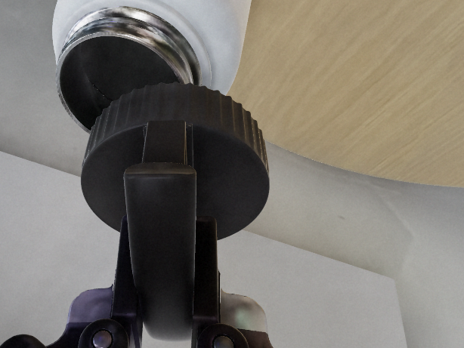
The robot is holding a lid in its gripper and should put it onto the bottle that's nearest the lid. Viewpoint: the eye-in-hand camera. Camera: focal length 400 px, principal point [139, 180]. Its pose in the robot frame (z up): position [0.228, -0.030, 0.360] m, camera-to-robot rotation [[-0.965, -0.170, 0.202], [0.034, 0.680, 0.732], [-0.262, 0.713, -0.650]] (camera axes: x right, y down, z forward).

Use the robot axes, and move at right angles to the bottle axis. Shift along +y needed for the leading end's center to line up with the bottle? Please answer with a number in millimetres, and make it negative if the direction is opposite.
-12
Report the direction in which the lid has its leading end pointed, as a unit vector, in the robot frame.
[0.17, -0.01, -0.99]
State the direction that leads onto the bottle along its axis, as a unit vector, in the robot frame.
[0.00, 0.00, -1.00]
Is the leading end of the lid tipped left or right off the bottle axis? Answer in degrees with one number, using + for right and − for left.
-9
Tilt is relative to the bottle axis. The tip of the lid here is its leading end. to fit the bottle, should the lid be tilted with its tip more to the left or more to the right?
right
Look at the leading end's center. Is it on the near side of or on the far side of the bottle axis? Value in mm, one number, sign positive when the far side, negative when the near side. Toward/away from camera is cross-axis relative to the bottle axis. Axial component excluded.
3
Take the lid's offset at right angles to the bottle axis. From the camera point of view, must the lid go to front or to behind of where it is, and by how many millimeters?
To front, 3 mm
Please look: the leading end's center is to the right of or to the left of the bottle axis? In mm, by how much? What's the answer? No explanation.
right, 29 mm
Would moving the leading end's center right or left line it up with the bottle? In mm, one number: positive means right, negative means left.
-29
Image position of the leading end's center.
[174, 155]
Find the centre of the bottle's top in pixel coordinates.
[119, 98]
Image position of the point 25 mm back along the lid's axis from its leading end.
[172, 204]
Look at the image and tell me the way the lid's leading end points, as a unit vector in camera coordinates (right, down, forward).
[0.09, -0.74, 0.67]
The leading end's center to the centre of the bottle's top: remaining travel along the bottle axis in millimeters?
16 mm
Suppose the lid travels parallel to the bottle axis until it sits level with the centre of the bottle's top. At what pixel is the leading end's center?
[182, 129]
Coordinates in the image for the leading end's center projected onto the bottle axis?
[107, 122]
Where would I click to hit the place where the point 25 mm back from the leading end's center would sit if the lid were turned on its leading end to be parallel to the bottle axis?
[160, 202]
